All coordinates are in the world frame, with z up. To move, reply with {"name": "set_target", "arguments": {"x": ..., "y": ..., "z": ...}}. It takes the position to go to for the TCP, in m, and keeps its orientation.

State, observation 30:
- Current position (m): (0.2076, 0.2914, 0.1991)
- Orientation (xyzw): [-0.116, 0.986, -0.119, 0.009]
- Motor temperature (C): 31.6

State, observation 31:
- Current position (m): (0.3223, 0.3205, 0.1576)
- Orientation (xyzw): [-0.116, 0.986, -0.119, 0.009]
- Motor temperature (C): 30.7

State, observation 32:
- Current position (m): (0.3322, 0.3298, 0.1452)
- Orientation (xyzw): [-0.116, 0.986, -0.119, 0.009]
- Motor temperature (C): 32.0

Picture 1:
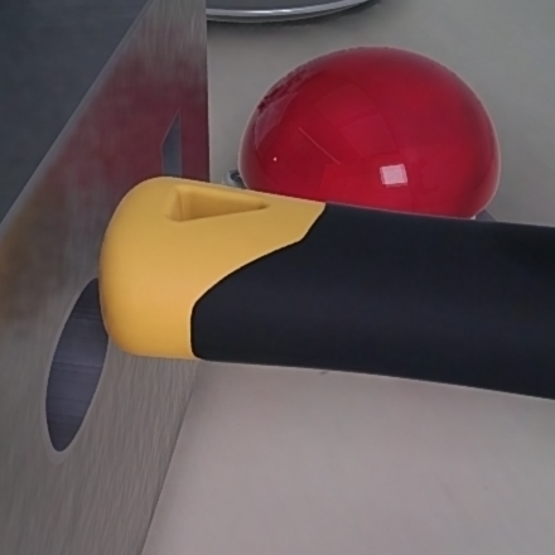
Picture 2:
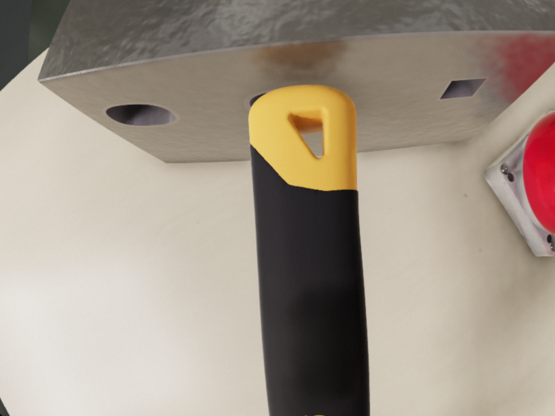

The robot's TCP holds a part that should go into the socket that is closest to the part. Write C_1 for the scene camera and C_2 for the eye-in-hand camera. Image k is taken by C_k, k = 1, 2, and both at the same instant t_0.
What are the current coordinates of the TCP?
(0.3322, 0.3298, 0.1452)
